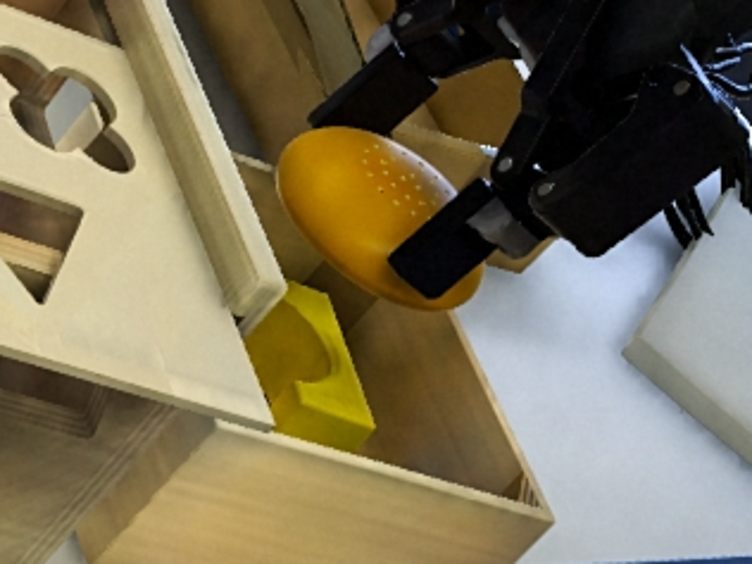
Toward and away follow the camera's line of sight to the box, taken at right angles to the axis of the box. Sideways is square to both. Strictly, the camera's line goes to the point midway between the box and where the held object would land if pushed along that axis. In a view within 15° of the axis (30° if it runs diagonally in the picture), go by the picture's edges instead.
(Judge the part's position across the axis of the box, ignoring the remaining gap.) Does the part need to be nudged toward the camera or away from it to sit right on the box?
Toward it
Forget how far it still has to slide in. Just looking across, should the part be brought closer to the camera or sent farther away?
closer
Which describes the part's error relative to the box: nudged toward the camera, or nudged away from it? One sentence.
It's nudged away from the camera.
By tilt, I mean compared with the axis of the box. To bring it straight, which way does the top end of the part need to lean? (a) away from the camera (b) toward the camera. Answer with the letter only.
a
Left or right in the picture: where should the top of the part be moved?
Right
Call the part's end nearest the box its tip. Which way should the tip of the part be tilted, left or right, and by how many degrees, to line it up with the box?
Left, 3.5 degrees
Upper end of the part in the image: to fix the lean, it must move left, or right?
right
